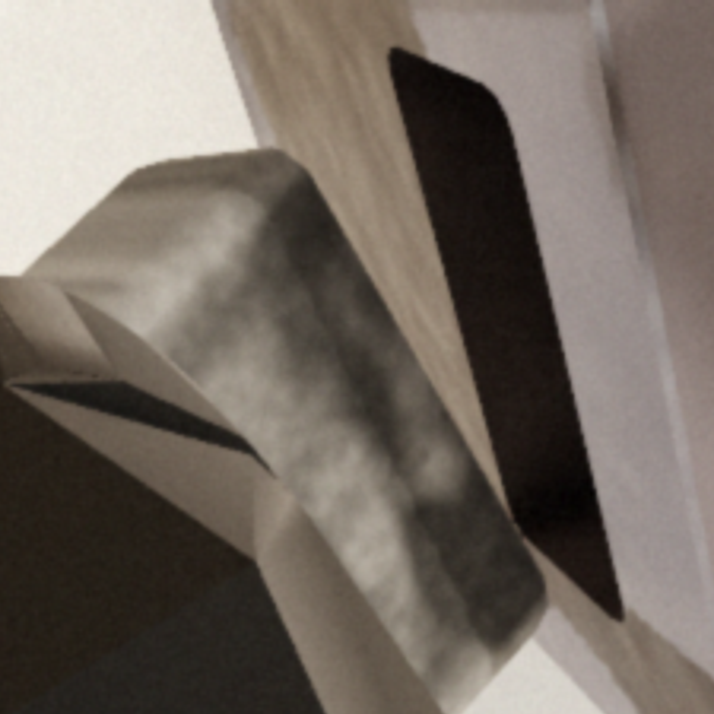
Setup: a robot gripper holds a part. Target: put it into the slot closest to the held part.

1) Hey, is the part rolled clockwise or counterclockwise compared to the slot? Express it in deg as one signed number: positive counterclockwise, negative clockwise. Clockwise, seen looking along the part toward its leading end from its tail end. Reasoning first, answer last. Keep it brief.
Across its leading end, its midline runs from (223, 142) to (487, 578)
Matched to the slot, that would run from (243, 141) to (467, 572)
So it's rolled about 6° counterclockwise
Answer: 6
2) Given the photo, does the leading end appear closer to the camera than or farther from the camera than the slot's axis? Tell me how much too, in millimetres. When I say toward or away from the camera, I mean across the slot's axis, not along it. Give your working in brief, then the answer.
Leading end at (366, 378), slot at (509, 346)
Gap along the axis ≈ 11.5 mm
Pushed straight in, it lands at (496, 316)
Its miss has a component of 1.4 px closer to the camera
Scale that way ≈ 4.03 px/mm
Offset = 1.4 / 4.03 = 0.3 mm
Answer: 0.3 mm closer
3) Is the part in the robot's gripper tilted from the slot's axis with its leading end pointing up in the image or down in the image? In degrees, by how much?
19 degrees up
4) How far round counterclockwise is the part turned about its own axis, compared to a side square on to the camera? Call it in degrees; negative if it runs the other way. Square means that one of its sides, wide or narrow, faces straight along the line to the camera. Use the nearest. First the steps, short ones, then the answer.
Across its leading end, its midline runs from (223, 142) to (487, 578)
Square to the camera, that would run from (164, 183) to (572, 576)
So it's rolled about 30° clockwise
Answer: -30
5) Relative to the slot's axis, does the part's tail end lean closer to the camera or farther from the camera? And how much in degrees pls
15 degrees closer
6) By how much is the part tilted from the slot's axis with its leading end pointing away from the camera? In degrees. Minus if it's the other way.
15
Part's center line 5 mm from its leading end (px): (325, 420)
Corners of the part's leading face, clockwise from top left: (155, 151), (302, 132), (571, 599), (414, 560)
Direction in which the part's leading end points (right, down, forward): [0.69, -0.69, 0.22]
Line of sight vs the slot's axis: 72 degrees
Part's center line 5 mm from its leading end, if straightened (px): (310, 405)
